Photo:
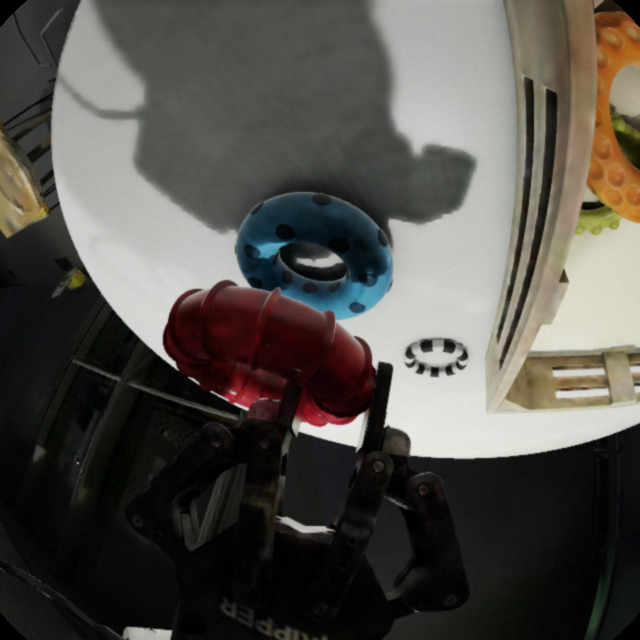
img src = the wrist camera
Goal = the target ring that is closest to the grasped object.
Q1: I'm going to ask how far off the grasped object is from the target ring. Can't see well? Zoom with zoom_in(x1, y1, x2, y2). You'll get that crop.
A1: zoom_in(120, 150, 490, 520)
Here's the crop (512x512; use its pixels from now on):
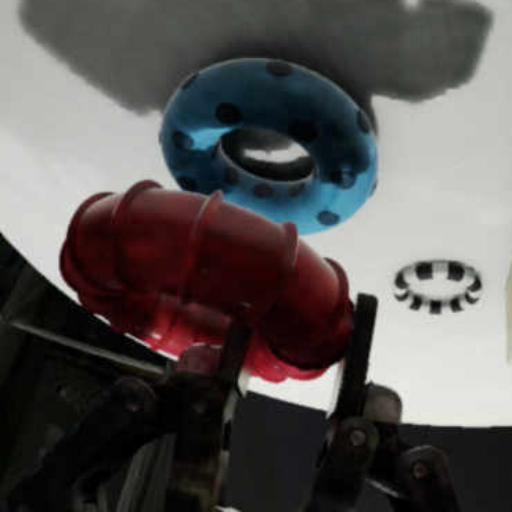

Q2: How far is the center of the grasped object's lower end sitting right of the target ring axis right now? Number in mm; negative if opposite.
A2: -4.9

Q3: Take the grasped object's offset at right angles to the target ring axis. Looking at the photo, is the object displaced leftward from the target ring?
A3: Yes

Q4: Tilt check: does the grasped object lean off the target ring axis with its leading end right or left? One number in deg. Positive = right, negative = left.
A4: 1

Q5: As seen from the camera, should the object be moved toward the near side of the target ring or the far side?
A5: far
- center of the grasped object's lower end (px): [216, 262]
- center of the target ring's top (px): [257, 183]
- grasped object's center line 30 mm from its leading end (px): [187, 343]
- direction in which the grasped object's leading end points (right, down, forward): [0.24, -0.81, 0.54]
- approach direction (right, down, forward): [0.22, -0.81, 0.54]
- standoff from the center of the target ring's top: 45.5 mm
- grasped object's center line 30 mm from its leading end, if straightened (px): [189, 343]
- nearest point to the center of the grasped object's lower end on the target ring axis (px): [226, 277]
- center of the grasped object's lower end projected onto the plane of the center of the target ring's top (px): [251, 166]
